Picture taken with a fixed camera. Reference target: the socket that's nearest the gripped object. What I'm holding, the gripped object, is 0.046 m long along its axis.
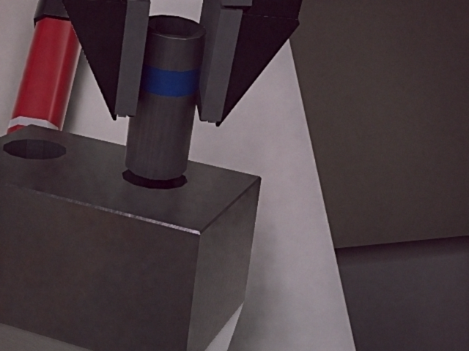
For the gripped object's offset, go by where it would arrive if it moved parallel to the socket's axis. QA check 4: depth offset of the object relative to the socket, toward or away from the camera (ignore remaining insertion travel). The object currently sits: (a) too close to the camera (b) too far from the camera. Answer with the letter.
b
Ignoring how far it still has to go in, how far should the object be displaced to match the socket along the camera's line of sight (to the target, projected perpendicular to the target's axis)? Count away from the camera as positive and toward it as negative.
-2.5 mm
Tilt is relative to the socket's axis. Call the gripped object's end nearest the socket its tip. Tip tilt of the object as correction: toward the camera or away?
As correction, the tip should be tilted 9.0° toward the camera.
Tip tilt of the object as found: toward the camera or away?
As found, the tip is tilted 9.0° away from the camera.
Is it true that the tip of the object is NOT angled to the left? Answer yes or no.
no
